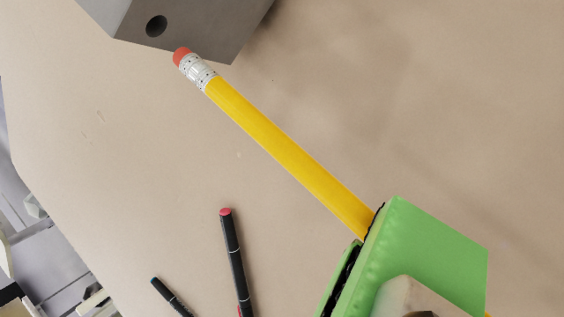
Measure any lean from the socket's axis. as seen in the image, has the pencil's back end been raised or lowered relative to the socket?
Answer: it's been raised.
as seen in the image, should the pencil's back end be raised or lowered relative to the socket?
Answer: it should be lowered.
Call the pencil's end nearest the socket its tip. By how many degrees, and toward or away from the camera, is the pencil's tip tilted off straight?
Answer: 7 degrees, away from the camera.
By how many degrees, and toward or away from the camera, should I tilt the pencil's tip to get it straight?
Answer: 7 degrees, toward the camera.
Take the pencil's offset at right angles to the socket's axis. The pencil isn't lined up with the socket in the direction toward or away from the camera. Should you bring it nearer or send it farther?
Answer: Farther
